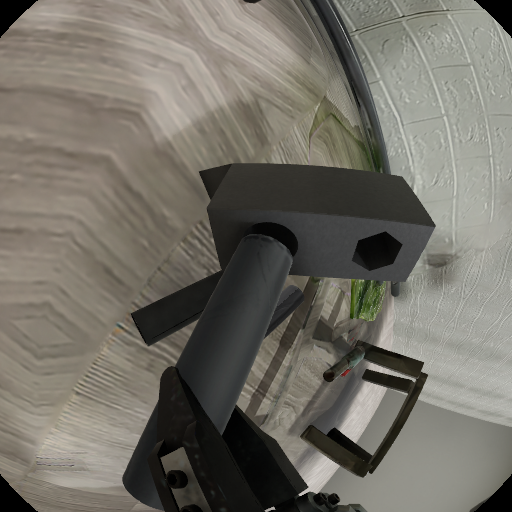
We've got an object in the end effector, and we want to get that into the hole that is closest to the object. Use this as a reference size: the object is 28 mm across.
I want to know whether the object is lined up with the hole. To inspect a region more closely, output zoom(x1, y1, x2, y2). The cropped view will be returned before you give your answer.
zoom(170, 200, 420, 450)
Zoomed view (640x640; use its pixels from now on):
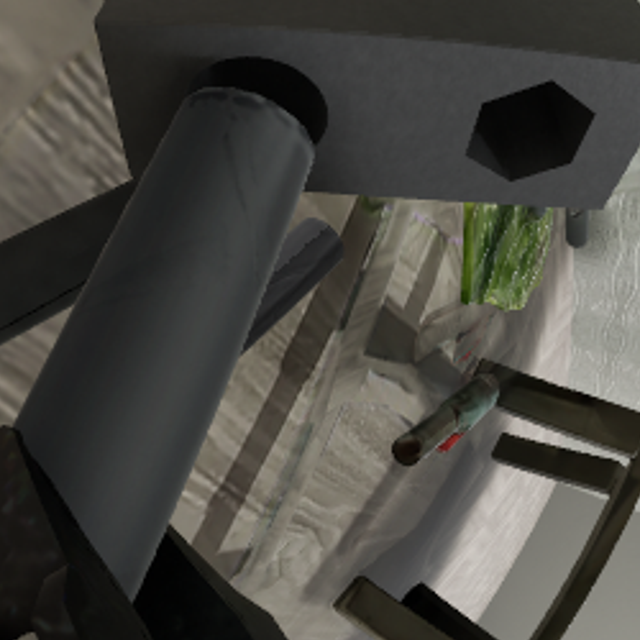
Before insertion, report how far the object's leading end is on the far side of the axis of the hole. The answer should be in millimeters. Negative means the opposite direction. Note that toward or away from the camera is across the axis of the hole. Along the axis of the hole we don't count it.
+1.3
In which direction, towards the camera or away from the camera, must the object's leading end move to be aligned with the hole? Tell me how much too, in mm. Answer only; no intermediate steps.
Towards, 1.3 mm
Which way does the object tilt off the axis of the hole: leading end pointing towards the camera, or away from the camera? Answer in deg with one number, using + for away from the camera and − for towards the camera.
-10
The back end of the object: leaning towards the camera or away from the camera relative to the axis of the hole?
Away
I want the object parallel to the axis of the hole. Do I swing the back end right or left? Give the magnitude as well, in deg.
Right, 12°
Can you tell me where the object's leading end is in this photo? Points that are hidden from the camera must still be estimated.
[246, 135]
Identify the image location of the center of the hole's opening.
[254, 115]
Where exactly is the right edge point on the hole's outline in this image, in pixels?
[326, 127]
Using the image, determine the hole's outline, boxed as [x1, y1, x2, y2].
[183, 56, 328, 164]
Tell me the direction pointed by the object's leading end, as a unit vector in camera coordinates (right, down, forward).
[0.37, -0.77, 0.53]
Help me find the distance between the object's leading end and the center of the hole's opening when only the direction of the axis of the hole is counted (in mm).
4.8 mm
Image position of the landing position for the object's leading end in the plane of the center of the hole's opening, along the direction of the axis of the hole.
[249, 118]
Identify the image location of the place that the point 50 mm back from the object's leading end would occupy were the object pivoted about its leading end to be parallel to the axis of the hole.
[203, 377]
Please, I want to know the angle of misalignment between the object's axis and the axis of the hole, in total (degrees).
16°
